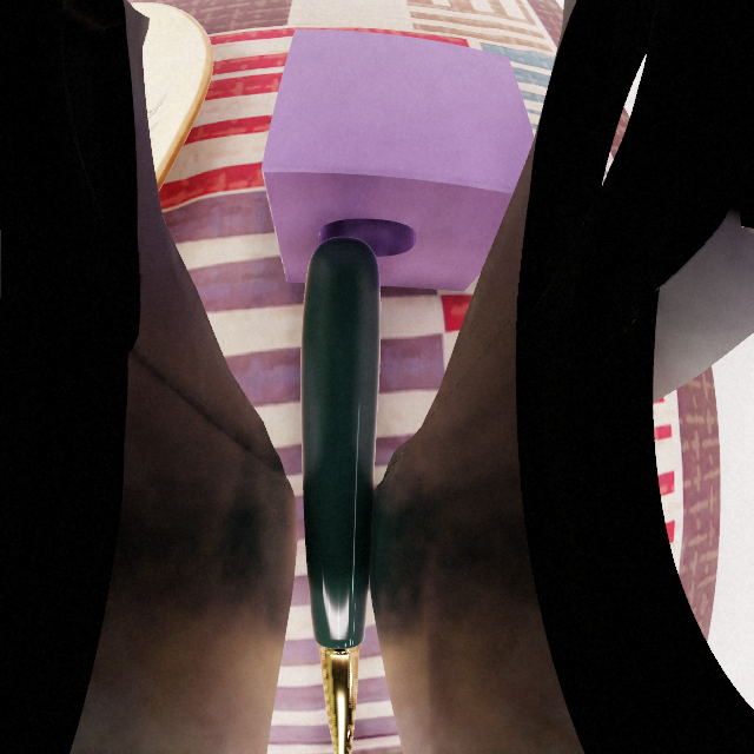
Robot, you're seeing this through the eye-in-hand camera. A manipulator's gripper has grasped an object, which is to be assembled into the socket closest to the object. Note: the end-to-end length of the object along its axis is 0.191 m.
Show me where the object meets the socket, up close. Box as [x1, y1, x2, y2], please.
[210, 180, 560, 530]
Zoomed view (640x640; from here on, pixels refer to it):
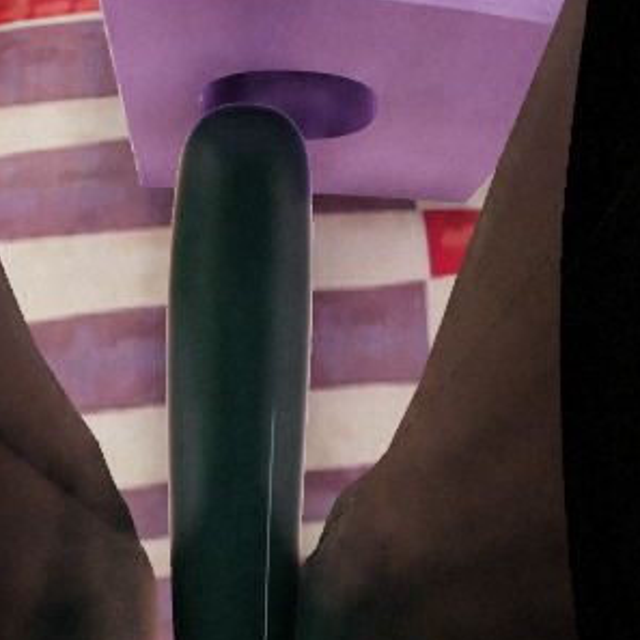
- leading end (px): (247, 110)
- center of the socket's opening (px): (288, 107)
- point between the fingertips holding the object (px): (234, 554)
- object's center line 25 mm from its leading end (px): (239, 316)
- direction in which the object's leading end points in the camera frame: [0.01, -0.99, 0.16]
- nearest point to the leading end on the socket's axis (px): (288, 109)
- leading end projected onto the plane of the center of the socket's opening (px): (247, 108)
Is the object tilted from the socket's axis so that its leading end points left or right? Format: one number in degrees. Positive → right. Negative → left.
0
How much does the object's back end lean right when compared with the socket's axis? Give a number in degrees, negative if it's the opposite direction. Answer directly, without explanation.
0
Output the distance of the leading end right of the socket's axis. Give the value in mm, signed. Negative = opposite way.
-4.9
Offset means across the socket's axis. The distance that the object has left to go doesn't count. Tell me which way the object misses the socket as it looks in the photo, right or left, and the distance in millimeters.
Left, 4.9 millimeters
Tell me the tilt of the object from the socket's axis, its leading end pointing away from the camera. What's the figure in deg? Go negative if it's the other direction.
0
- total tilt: 0°
